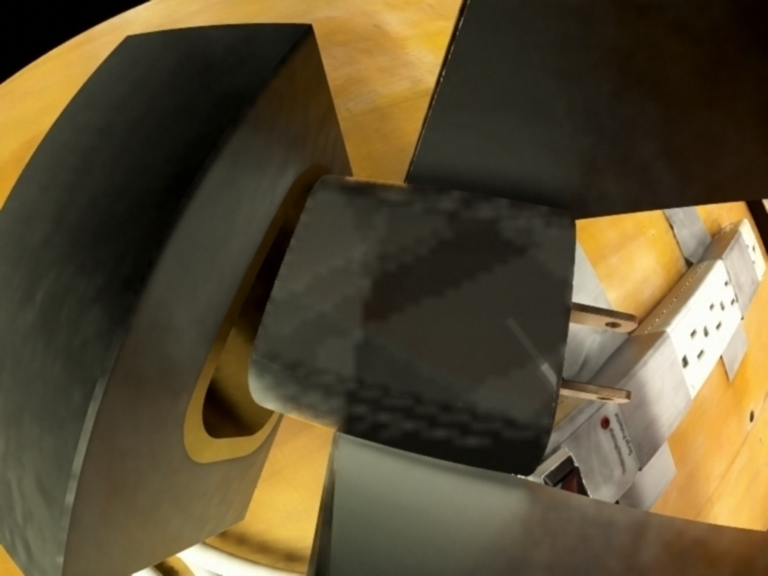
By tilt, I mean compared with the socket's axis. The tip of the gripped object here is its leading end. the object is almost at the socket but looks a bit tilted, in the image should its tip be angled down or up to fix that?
its tip should be angled up.
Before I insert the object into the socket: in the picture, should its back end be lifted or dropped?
Dropped
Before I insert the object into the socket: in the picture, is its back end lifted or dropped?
Lifted
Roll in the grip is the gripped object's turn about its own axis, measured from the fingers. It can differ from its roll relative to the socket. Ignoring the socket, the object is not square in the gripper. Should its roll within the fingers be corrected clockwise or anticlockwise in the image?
Anticlockwise
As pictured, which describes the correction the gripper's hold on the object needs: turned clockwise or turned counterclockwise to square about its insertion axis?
It needs to be turned counterclockwise.
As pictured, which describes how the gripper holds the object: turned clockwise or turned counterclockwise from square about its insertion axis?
It's held turned clockwise from square.
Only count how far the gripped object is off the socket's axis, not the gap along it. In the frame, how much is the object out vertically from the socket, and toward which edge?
6.6 mm, toward the top edge
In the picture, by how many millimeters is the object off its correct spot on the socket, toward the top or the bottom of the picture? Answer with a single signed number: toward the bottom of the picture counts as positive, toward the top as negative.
-6.6 mm
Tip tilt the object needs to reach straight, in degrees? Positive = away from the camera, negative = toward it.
-4°
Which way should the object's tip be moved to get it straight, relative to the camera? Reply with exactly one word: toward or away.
toward
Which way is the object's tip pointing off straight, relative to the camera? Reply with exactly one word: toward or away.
away
